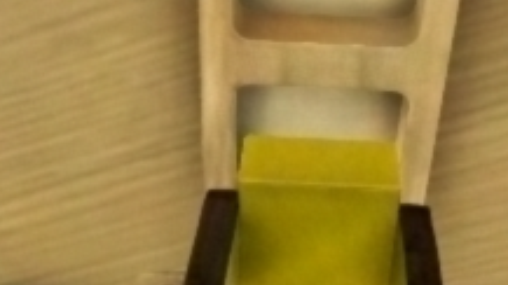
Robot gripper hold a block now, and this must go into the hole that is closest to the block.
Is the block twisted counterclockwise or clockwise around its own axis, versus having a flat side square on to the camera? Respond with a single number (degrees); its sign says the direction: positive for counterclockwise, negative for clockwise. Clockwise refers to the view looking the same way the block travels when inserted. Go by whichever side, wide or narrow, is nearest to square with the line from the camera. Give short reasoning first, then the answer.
Across its leading end, its midline runs from [244, 192] to [391, 199]
Square to the camera, that would run from [244, 193] to [391, 197]
So it's rolled about 1° clockwise
So: -1

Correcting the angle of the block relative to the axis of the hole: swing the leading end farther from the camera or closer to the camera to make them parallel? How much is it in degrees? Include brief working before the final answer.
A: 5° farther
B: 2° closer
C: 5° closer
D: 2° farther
If it were straight, the block would be seen about 43° from end-on
It's seen about 38° from end-on
Its tail end leans 43 - 38 = 5° closer to the camera, so its leading end points farther from the camera
So: C

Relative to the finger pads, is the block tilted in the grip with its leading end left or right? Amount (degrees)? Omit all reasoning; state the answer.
0°

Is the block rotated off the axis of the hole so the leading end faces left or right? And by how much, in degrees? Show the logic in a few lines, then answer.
Leading end at [317, 195]
10 mm back along its center line: [317, 225]
If it were straight, that would be at [317, 228]
The difference has a component of 0.8 px left
At about 4.82 px/mm, that's 0.8 / 4.82 = 0.2 mm
Its tail end leans asin(0.2 / 10) = 1° that way, so its leading end points right
So: 1° right

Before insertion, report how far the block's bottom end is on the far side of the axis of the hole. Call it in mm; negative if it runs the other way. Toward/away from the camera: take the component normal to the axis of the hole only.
-5.2

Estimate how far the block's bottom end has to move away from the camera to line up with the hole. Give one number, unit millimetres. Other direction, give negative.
5.2
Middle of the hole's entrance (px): [317, 155]
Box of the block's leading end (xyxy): [243, 132, 398, 253]
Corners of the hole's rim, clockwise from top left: [232, 83], [411, 92], [392, 218], [231, 211]
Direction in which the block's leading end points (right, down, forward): [0.01, -0.57, 0.82]
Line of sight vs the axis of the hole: 41°
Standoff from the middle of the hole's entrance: 19.5 mm
